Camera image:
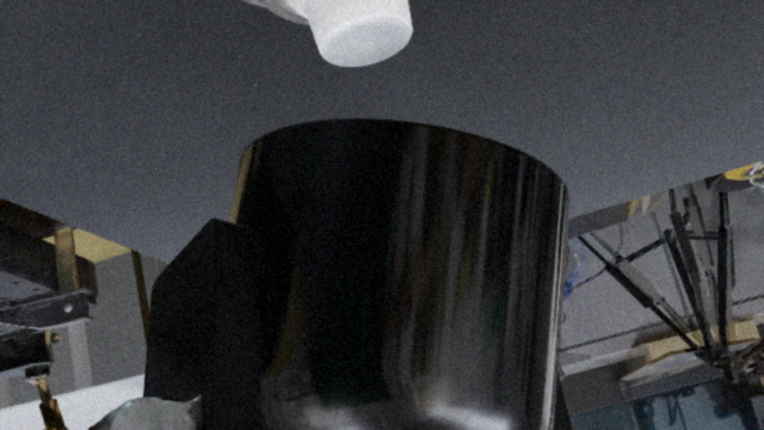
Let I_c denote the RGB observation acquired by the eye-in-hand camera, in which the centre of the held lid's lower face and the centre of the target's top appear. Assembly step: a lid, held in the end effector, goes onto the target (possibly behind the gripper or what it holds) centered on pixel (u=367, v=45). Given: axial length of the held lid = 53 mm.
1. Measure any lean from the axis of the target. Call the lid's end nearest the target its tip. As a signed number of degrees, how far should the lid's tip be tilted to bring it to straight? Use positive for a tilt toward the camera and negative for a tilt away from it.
+3°
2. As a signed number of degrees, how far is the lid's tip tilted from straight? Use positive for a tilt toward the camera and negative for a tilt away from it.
-3°
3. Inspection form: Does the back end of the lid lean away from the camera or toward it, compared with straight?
The back end leans 3° toward the camera.
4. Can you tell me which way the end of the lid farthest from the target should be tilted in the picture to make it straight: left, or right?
Right
